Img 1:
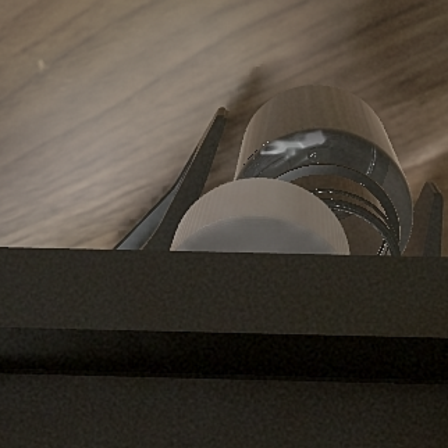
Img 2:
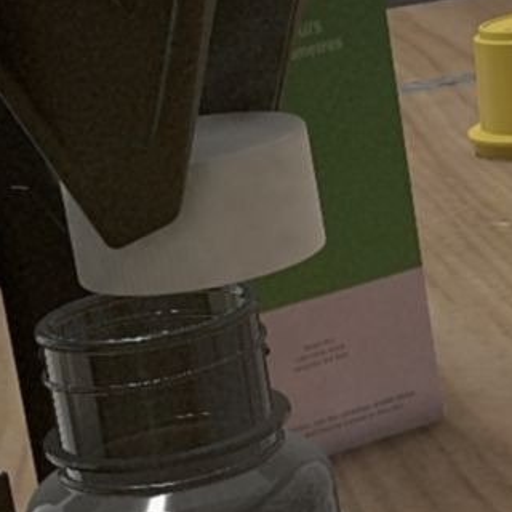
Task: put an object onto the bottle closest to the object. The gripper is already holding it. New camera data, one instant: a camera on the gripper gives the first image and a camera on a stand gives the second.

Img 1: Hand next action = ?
Shift the object 13.7 mm to the right and 4.5 mm further from the camera. Then push it straight on.
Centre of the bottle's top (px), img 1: (324, 271)
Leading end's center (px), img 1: (260, 259)
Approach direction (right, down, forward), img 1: [0.07, -0.33, 0.94]
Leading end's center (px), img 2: (202, 260)
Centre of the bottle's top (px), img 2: (146, 308)
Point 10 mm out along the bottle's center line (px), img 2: (134, 242)
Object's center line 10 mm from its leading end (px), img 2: (191, 195)
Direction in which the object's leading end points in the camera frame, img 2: [0.15, 0.94, 0.30]
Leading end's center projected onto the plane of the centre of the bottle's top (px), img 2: (206, 280)
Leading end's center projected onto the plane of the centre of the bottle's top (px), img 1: (260, 252)

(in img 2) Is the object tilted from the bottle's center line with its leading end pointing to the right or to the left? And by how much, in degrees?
1 deg right

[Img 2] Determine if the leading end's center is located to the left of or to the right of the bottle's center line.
Right

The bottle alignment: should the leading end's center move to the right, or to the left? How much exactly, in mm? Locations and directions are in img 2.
9.4 mm left
